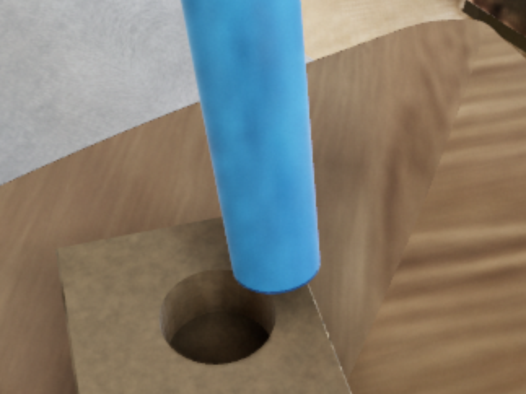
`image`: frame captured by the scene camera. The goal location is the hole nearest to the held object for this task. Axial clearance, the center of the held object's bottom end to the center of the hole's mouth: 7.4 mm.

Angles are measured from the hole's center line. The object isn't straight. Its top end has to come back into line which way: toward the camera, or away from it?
toward
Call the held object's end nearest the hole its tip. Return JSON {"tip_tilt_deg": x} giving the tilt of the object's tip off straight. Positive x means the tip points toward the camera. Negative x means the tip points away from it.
{"tip_tilt_deg": 12.8}
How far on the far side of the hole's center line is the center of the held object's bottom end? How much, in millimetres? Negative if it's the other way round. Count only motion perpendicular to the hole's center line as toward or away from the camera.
6.2
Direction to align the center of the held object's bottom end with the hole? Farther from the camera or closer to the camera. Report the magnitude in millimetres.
6.2 mm closer
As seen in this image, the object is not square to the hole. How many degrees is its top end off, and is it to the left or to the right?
6.4 degrees, to the left
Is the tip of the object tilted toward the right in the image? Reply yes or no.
yes
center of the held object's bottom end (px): (276, 265)
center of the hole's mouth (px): (217, 314)
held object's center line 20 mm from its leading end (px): (264, 178)
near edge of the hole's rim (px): (217, 364)
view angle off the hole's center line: 35.2°
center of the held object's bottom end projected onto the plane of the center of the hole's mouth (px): (275, 288)
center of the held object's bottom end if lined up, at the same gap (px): (216, 292)
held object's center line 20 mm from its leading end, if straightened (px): (278, 193)
